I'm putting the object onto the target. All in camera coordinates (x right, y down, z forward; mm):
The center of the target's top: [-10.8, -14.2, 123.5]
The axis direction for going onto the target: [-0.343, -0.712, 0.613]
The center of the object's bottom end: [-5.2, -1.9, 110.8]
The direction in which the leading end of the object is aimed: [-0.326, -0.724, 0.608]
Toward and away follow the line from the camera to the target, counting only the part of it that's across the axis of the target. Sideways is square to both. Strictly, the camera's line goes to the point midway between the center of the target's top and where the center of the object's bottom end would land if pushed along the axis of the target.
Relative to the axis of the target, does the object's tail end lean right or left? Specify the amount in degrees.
1° left
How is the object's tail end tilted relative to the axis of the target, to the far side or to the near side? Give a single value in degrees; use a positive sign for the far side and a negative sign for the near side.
0
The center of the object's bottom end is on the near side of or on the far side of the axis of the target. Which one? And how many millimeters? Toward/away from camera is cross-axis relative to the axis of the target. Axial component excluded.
2 mm to the near side
